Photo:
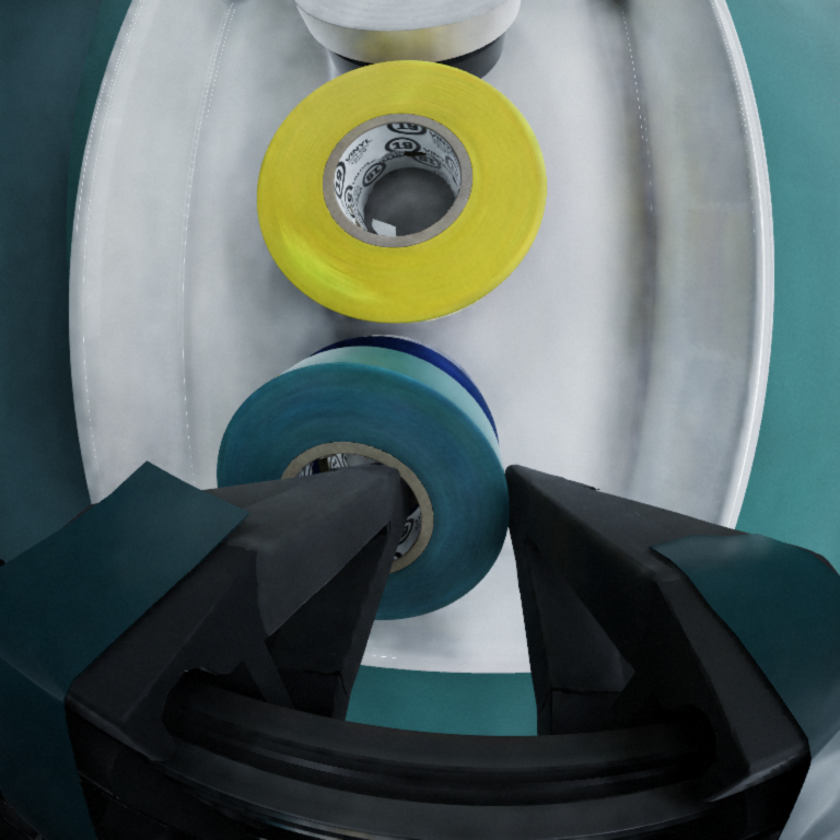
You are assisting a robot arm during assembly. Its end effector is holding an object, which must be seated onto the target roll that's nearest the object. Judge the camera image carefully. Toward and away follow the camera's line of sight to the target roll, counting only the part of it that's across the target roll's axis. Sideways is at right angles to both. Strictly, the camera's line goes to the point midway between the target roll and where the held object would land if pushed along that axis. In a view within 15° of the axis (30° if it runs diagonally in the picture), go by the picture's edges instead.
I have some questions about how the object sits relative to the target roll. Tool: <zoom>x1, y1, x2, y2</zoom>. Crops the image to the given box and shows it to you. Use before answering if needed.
<zoom>130, 170, 540, 580</zoom>
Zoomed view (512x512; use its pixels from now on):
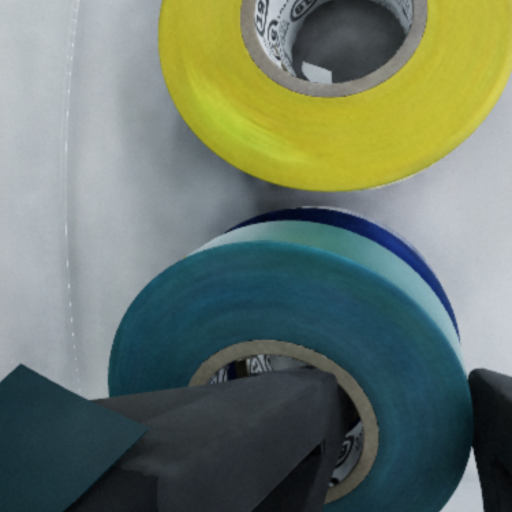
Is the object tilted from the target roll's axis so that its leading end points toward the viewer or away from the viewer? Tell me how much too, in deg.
7.7 degrees toward
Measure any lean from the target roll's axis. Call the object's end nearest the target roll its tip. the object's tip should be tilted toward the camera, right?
no
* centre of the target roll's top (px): [307, 363]
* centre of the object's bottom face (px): [297, 385]
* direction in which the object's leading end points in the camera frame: [0.09, -0.35, 0.93]
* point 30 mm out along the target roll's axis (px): [281, 412]
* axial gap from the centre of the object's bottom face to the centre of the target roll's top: 15.0 mm
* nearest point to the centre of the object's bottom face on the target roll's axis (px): [295, 385]
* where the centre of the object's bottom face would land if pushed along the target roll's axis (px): [308, 364]
